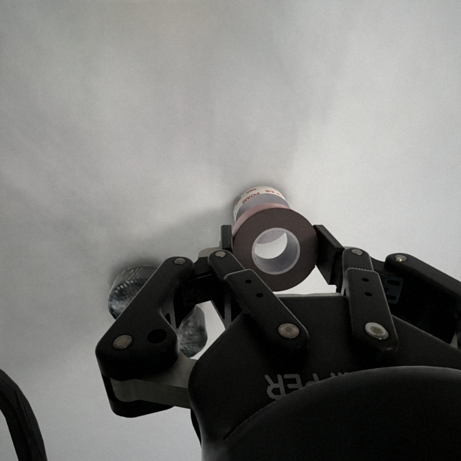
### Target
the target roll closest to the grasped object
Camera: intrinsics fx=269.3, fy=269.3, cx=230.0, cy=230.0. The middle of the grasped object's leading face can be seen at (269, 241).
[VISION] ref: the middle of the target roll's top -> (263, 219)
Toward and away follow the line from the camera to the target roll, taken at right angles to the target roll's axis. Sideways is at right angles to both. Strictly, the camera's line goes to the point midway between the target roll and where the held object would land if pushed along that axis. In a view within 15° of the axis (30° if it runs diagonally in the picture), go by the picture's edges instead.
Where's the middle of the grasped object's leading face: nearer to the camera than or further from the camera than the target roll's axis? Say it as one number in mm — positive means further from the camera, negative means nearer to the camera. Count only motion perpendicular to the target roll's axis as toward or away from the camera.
-2.7
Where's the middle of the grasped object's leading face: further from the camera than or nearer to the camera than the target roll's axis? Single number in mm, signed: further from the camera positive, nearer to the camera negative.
-2.7
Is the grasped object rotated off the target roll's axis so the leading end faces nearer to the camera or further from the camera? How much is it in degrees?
further, 18°
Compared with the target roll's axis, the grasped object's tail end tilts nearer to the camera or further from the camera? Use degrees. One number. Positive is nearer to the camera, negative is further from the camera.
18
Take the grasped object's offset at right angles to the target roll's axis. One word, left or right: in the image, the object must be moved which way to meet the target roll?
right
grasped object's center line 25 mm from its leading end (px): (276, 251)
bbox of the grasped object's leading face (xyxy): [230, 203, 306, 276]
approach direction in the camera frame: [-0.09, -0.49, 0.86]
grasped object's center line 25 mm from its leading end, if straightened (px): (278, 262)
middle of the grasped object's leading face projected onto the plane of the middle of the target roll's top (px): (259, 218)
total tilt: 18°
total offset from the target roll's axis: 3.7 mm
